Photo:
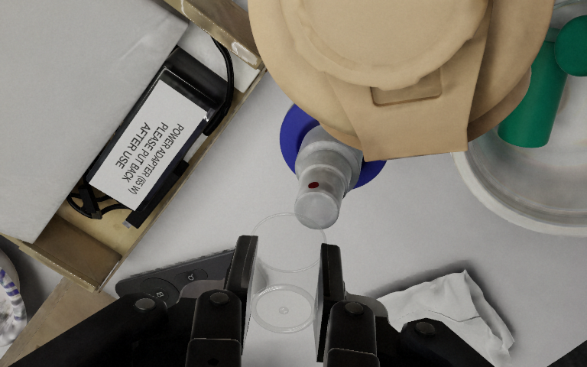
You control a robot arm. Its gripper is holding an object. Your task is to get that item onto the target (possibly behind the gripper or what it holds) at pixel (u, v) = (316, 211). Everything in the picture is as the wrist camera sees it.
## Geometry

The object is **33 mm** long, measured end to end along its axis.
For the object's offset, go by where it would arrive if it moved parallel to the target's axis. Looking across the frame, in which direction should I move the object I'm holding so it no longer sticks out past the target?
To the right.
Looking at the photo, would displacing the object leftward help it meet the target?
No
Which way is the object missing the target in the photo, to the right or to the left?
It's missing it to the left.
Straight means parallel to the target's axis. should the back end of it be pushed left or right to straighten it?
left
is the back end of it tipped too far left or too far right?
right
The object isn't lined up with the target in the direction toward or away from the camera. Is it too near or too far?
Too far
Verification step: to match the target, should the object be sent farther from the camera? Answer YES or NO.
NO
